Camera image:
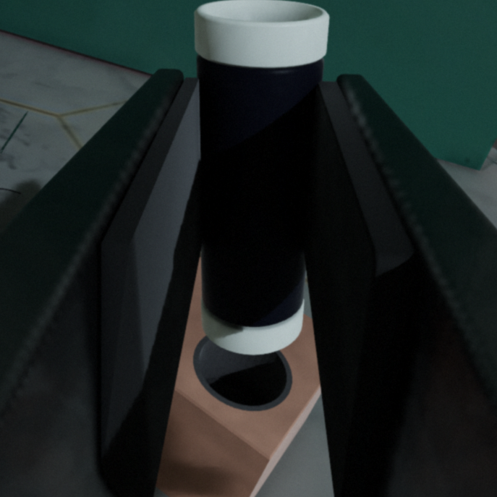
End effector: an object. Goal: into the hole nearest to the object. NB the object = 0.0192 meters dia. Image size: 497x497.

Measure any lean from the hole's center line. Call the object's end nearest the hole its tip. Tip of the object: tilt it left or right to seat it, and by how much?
Left by 16°
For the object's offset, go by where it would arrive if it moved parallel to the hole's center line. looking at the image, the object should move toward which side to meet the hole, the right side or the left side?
the right side
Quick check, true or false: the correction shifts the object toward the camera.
False
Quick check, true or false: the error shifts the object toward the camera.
True
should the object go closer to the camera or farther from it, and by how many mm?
farther from the camera, 10.2 mm
